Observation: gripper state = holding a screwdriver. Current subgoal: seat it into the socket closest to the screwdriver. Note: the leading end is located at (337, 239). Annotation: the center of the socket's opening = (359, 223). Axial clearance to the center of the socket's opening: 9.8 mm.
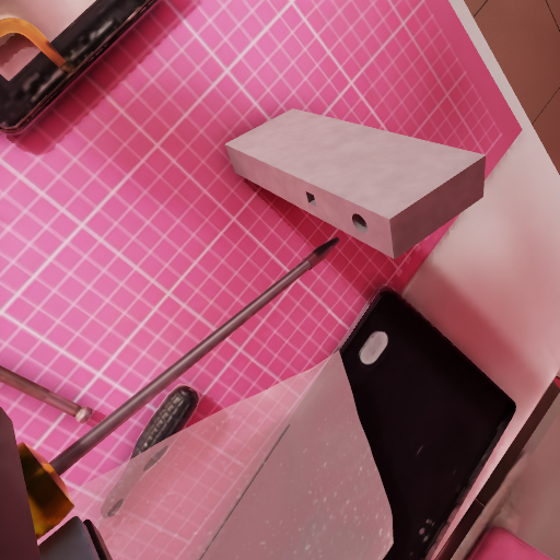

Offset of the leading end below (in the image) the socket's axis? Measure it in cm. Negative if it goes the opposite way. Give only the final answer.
0.03

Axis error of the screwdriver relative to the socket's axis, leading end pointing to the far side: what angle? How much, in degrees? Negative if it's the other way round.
20

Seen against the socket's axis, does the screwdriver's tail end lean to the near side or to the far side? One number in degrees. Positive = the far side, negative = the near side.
-20

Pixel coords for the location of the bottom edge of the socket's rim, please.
(365, 233)

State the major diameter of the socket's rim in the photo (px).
23 px

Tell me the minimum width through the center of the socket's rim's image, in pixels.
11 px

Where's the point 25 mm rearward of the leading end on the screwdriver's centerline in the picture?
(289, 278)

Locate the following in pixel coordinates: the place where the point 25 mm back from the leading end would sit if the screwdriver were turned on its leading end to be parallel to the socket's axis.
(274, 280)

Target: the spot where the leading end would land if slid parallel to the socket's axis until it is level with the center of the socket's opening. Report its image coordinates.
(360, 224)

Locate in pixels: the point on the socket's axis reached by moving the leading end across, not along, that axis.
(336, 238)

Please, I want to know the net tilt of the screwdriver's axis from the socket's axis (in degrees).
20°
